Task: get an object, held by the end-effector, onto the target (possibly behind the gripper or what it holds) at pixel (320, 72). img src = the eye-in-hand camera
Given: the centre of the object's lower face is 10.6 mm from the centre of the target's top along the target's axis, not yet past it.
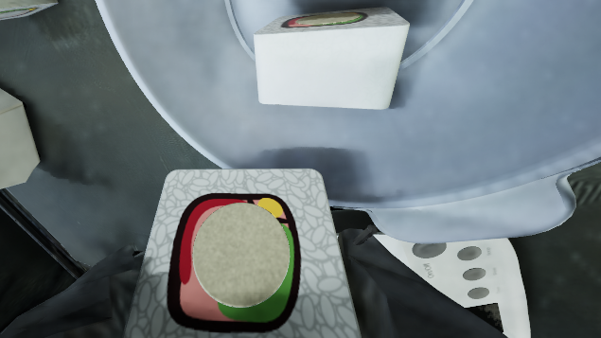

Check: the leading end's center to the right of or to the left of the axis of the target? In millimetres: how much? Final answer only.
12.8 mm left

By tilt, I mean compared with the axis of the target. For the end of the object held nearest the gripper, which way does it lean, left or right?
right

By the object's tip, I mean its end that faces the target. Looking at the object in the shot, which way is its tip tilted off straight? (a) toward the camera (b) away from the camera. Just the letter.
a

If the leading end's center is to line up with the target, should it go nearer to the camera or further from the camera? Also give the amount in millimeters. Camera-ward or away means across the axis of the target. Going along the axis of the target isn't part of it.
19.7 mm nearer

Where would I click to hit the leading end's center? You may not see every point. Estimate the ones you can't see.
(242, 123)

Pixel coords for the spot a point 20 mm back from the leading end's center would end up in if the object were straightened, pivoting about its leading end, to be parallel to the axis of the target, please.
(213, 167)

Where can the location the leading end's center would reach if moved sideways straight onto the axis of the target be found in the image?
(316, 86)

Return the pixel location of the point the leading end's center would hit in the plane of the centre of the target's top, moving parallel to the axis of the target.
(253, 107)
